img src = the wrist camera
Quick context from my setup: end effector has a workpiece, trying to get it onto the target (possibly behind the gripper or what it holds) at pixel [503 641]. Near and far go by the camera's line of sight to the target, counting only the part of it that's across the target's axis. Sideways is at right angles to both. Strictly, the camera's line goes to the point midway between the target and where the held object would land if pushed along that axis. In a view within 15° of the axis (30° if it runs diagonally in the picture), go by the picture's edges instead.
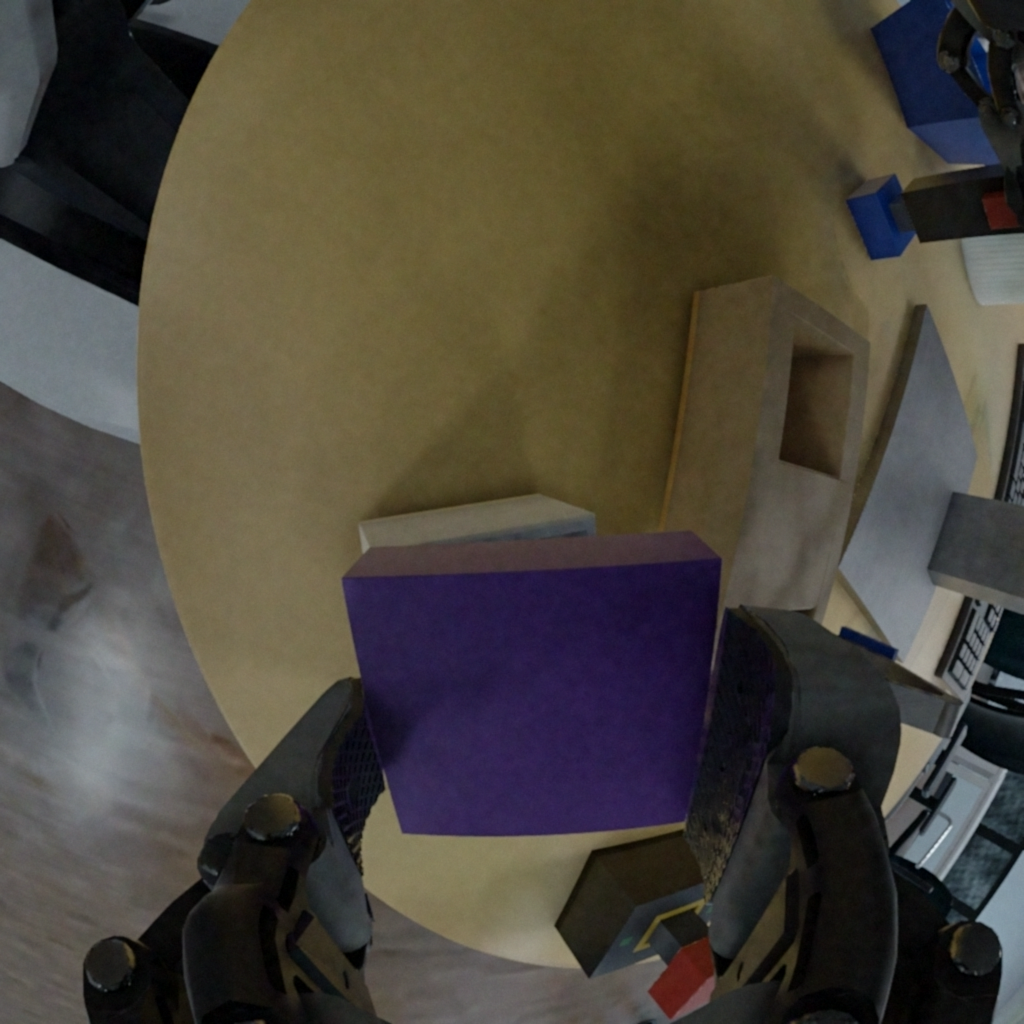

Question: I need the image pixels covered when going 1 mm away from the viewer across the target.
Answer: 3.3
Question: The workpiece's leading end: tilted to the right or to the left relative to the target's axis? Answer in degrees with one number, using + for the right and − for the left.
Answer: +21
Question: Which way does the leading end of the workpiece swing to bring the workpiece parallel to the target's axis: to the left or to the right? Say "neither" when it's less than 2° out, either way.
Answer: left
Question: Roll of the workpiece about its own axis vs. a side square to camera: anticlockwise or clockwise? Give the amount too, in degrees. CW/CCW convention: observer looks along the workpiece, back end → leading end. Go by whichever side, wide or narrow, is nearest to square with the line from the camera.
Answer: anticlockwise, 1°
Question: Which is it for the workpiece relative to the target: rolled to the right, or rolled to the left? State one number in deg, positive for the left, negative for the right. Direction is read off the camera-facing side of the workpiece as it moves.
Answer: 0
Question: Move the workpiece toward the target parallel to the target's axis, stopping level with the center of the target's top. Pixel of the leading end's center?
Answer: (502, 642)
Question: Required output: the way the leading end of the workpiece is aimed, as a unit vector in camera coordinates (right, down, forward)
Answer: [0.03, -0.24, 0.97]
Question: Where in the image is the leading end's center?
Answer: (537, 681)
